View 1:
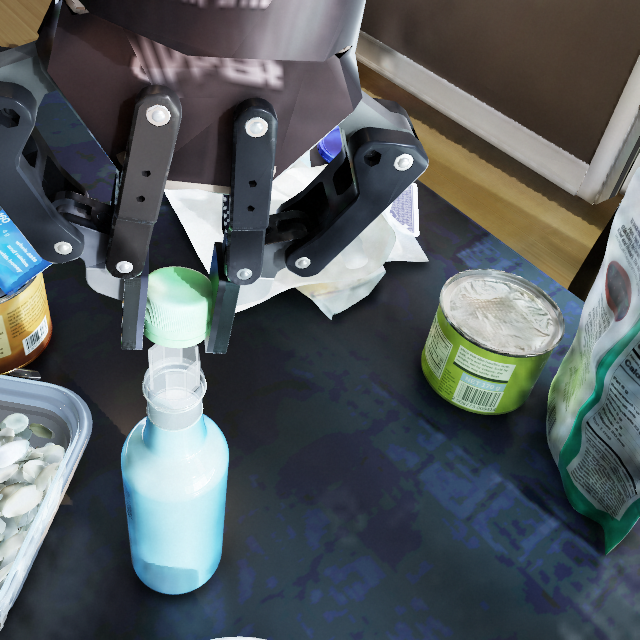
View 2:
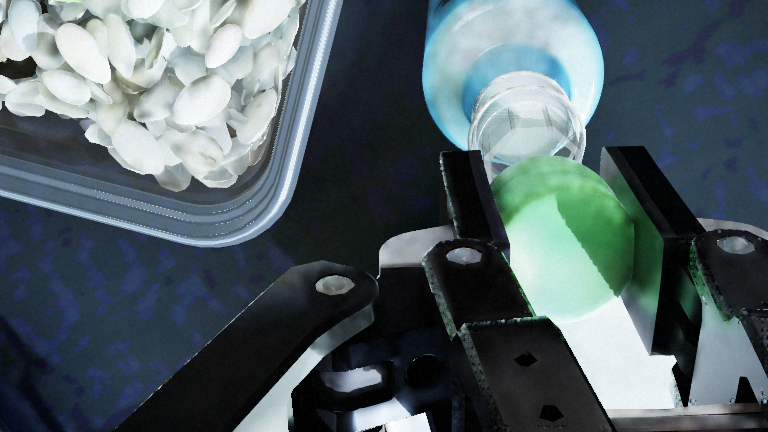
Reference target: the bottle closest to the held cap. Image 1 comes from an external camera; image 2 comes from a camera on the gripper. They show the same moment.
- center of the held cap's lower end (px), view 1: (174, 326)
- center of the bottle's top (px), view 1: (174, 355)
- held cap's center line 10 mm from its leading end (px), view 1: (177, 304)
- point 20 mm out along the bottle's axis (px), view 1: (173, 318)
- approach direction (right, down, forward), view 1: [-0.13, 0.71, 0.69]
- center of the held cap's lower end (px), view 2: (543, 220)
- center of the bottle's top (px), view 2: (533, 172)
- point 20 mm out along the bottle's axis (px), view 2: (542, 214)
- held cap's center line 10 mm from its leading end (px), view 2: (554, 239)
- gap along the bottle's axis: 18.1 mm
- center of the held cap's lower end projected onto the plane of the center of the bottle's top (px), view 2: (535, 181)
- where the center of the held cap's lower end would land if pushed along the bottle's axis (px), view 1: (175, 359)

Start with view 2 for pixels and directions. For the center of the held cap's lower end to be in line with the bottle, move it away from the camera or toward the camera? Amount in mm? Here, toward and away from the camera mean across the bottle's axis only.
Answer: 2.0 mm toward

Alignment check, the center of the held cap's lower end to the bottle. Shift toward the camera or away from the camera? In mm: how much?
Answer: 2.0 mm toward

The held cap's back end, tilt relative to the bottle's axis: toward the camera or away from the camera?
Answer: toward

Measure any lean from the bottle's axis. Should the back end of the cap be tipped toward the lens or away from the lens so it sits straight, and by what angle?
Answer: Away from the lens, 4.1°
